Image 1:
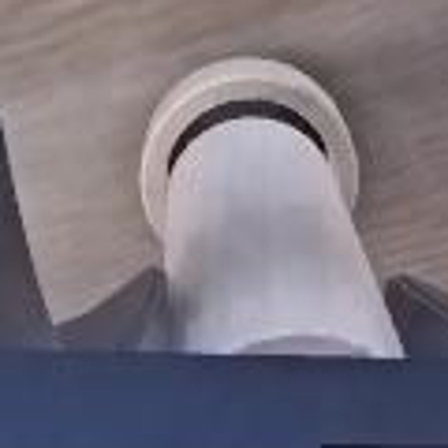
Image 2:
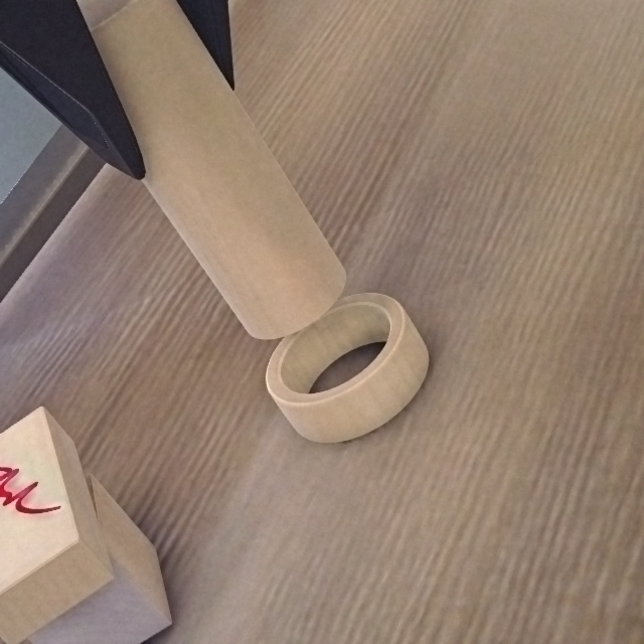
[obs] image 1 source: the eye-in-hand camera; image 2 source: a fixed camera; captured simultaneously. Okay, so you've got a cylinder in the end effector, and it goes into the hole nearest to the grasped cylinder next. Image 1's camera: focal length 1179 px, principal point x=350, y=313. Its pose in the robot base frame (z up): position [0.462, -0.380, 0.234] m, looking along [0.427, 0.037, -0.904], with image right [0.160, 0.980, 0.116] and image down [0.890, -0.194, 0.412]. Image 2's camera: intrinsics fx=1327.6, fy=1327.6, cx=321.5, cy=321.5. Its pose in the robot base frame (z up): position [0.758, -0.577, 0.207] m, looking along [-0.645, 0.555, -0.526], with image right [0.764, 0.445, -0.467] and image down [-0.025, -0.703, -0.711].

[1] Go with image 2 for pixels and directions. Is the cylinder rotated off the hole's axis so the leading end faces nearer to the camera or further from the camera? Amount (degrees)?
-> 1.1° nearer
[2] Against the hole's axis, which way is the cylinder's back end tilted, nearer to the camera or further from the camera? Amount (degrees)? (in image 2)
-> 1.1° further
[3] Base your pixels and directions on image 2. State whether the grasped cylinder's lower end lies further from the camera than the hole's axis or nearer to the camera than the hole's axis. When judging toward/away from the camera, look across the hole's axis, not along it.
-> further
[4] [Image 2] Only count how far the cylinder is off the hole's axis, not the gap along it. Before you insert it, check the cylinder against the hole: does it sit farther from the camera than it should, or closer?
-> Farther
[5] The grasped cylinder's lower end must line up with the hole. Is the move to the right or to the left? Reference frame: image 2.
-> right
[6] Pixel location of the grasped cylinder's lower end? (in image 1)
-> x=252, y=199
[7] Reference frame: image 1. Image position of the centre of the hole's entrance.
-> x=250, y=183
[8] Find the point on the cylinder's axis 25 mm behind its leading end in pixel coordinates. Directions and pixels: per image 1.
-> x=260, y=248
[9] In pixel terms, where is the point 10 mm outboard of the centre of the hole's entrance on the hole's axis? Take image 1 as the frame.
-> x=252, y=200
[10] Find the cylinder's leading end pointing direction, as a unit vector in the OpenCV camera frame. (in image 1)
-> [-0.13, -0.40, 0.91]
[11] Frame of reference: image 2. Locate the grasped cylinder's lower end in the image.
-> x=295, y=299
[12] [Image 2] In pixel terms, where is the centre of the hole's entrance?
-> x=333, y=346
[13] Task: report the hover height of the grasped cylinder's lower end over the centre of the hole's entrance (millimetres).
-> 17.2
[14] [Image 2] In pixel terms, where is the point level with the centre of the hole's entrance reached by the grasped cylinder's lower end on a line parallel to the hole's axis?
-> x=326, y=345
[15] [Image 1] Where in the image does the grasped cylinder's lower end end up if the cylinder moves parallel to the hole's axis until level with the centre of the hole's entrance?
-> x=248, y=170
